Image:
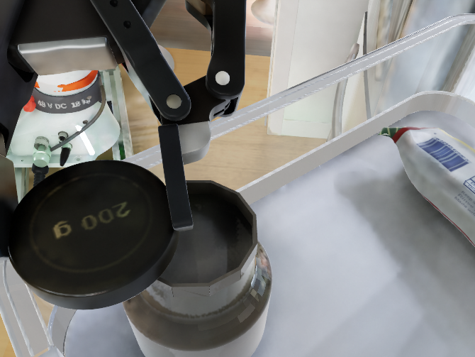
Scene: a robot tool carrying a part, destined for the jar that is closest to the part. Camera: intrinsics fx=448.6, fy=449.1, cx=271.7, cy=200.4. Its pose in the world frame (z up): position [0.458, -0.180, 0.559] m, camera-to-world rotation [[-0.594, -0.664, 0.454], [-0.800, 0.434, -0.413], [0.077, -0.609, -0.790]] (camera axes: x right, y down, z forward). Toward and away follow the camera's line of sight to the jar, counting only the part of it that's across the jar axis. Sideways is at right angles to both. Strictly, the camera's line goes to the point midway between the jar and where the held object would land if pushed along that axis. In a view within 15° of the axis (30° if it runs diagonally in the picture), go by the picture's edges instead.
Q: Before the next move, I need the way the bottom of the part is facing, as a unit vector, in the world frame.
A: [0.02, -0.03, -1.00]

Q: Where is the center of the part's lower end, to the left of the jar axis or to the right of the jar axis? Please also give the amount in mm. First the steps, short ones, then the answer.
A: Bottom at (100,236), jar at (193,228)
Gap along the axis ≈ 2.7 mm
Pushed straight on, it lands at (102,240)
Its miss has a component of 90.8 px to the left
Scale that way ≈ 2.66 px/mm
Offset = 90.8 / 2.66 = 34.1 mm
So: 34.1 mm left

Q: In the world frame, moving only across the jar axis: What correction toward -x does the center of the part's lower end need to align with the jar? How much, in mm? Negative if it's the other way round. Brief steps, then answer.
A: Move to the right ≈ 34.2 mm, along [-0.27, -0.96, 0.00]
Move away from the viewer ≈ -5.3 mm, along [0.96, -0.27, 0.00]
x: 34.2 × -0.27 + -5.3 × 0.96 = -14.3 mm
So: +14.3

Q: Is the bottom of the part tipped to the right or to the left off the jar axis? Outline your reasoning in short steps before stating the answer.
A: Bottom at (100,236)
10 mm back along its center line: (94,222)
If it were straight, that would be at (94,221)
The difference has a component of 0.8 px to the left
At about 2.96 px/mm, that's 0.8 / 2.96 = 0.3 mm
Its back end leans asin(0.3 / 10) = 2° that way, so its bottom points to the right
So: Right

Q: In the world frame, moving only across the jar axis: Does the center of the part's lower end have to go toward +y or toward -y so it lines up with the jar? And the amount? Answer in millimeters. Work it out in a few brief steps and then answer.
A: Move to the right ≈ 34.2 mm, along [-0.27, -0.96, 0.00]
Move away from the viewer ≈ -5.3 mm, along [0.96, -0.27, 0.00]
y: 34.2 × -0.96 + -5.3 × -0.27 = -31.4 mm
So: 31.4 mm -y

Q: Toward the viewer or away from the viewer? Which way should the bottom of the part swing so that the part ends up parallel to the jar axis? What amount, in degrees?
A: 1 deg toward

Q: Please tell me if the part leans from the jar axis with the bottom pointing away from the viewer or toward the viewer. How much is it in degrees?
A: 1 deg away

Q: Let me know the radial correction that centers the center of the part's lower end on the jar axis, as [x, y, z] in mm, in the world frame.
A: [-14.4, -31.5, 0.0]

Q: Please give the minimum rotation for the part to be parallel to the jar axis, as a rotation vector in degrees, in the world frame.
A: [2, 1, 0]
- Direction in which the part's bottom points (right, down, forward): [-0.06, 0.58, 0.81]
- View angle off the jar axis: 34 deg
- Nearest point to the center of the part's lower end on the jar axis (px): (192,224)
